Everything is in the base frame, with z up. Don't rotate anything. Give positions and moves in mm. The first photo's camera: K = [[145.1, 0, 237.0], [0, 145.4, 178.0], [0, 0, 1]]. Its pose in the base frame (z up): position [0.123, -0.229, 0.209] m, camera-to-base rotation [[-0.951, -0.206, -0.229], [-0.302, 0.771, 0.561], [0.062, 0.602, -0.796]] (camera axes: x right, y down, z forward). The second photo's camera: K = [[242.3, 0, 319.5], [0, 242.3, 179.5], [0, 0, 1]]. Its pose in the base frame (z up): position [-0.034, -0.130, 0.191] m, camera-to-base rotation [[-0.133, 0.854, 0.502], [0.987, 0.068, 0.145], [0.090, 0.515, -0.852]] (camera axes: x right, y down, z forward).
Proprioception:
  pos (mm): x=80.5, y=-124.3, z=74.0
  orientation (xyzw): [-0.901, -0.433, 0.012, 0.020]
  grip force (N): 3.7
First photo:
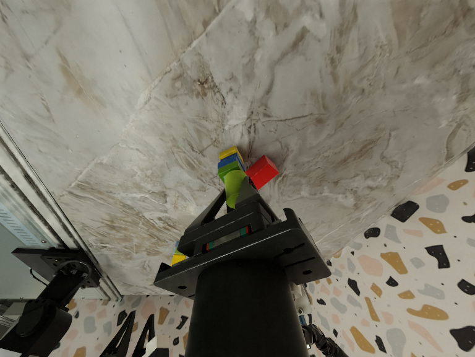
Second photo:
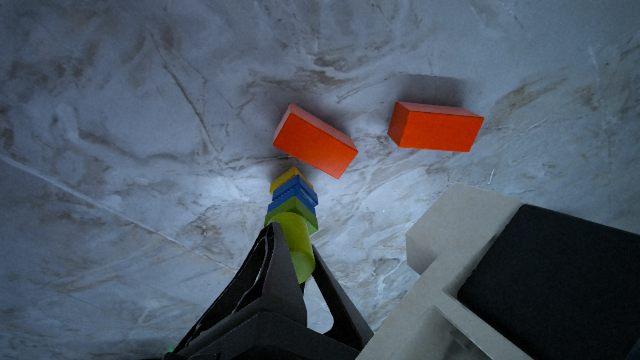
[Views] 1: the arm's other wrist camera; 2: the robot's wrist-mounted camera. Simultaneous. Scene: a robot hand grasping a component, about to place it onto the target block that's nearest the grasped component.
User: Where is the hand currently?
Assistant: x=80.5, y=-124.3, z=74.0
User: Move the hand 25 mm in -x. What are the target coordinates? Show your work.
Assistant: Now at x=80.5, y=-124.3, z=74.0
Move by x=-25.0, y=0.0, z=0.0
x: 80.5 - 25.0 = 55.5
y: -124.3 + 0.0 = -124.3
z: 74.0 + 0.0 = 74.0
=> x=55.5, y=-124.3, z=74.0
